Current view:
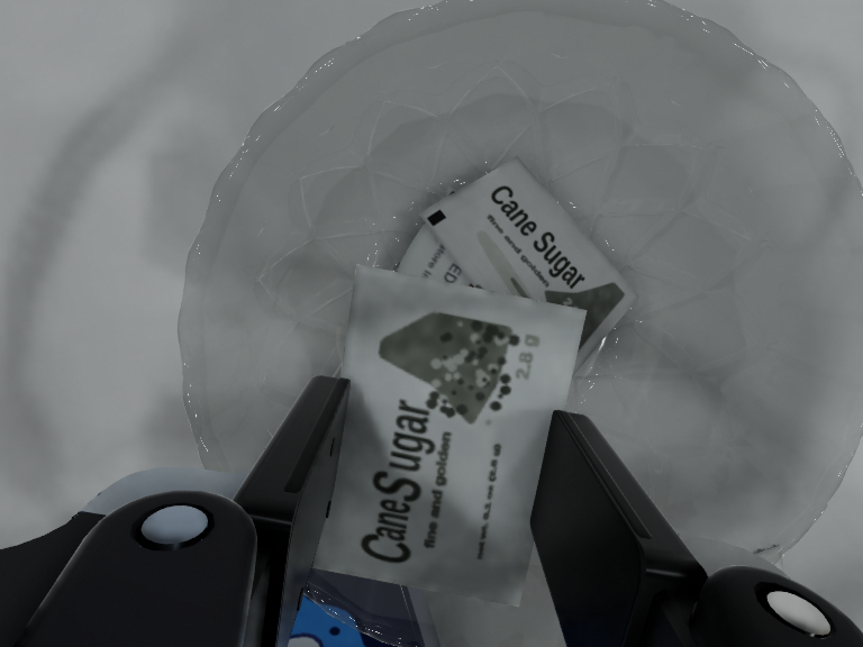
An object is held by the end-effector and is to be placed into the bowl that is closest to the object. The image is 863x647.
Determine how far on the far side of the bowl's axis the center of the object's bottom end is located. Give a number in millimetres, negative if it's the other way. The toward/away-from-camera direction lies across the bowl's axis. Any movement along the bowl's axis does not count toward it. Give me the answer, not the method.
6
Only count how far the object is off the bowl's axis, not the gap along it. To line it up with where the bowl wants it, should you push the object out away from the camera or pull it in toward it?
Pull in
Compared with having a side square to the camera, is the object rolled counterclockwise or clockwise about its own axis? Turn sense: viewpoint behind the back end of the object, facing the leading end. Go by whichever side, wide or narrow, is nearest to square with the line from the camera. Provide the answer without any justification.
Clockwise
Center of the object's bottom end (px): (444, 447)
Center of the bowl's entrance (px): (532, 375)
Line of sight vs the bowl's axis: 21 degrees
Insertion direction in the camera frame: [0.00, -0.21, 0.98]
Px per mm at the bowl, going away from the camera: 5.4
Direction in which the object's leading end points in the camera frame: [0.00, -0.21, 0.98]
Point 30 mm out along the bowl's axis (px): (584, 456)
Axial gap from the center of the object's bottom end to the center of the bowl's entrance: 5 mm
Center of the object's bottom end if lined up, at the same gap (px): (538, 384)
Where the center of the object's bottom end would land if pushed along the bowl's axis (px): (443, 434)
